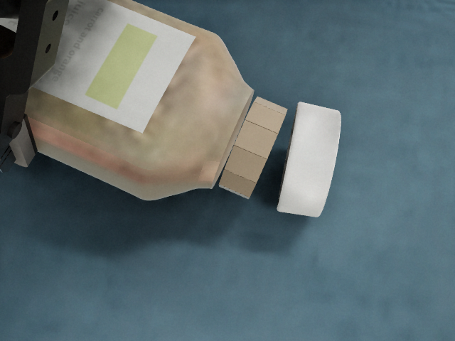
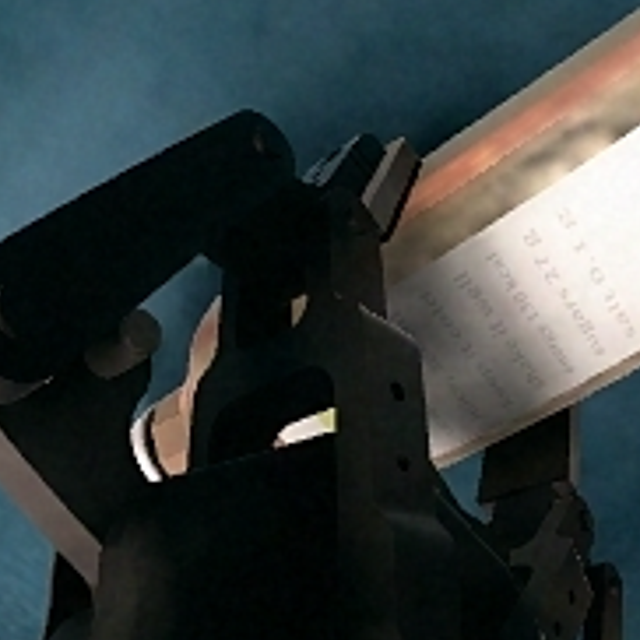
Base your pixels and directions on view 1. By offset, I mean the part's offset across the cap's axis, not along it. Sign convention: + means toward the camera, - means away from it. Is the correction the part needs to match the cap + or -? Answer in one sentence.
The correction is -.

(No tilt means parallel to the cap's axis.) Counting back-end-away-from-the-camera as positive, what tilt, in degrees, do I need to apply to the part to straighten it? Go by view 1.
2 degrees

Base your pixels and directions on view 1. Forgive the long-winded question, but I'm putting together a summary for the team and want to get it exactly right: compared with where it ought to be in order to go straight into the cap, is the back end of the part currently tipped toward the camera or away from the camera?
Toward

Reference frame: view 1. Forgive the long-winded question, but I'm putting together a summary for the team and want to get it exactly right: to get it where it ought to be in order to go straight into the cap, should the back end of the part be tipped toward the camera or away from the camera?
Away

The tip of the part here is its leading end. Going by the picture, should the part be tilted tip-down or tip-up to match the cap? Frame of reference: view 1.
tip-up

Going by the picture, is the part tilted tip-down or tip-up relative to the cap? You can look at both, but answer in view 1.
tip-down

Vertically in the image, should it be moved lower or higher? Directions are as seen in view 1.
Higher

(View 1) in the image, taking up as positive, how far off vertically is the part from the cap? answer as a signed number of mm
-0.7 mm
